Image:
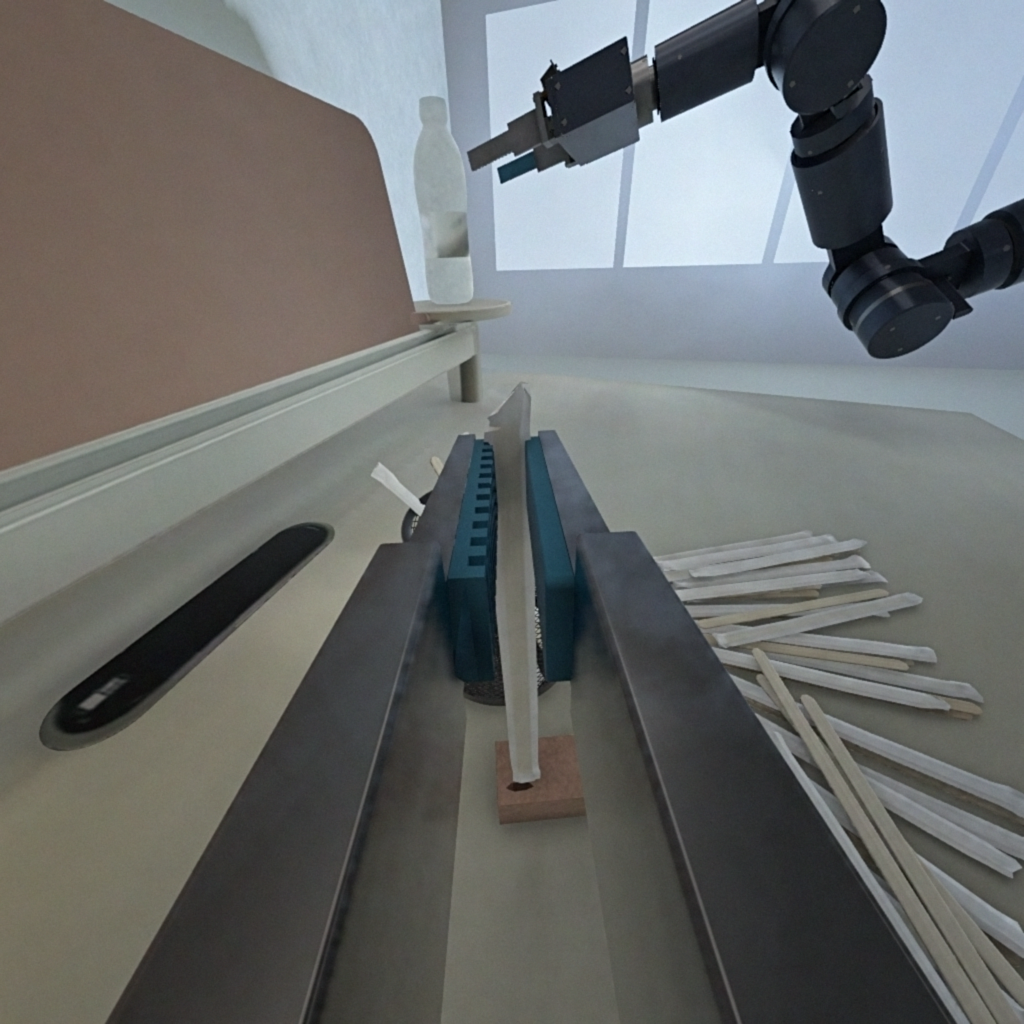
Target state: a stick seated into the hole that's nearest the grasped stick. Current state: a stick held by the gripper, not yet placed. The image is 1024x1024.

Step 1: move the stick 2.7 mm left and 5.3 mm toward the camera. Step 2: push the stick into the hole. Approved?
Not yet. That move goes the wrong way. Move the stick 2.7 mm left and 5.3 mm away from the camera. Then slide it straight in.
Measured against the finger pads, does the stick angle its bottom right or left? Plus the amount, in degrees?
0.0°
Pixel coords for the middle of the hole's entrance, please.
[520, 786]
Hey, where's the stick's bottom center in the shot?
[526, 779]
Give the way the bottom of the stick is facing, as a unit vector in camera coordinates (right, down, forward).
[0.04, 0.84, 0.54]
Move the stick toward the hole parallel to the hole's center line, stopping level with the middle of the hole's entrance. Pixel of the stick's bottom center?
[526, 800]
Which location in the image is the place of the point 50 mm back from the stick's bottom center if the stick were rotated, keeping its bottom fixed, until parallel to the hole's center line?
[524, 701]
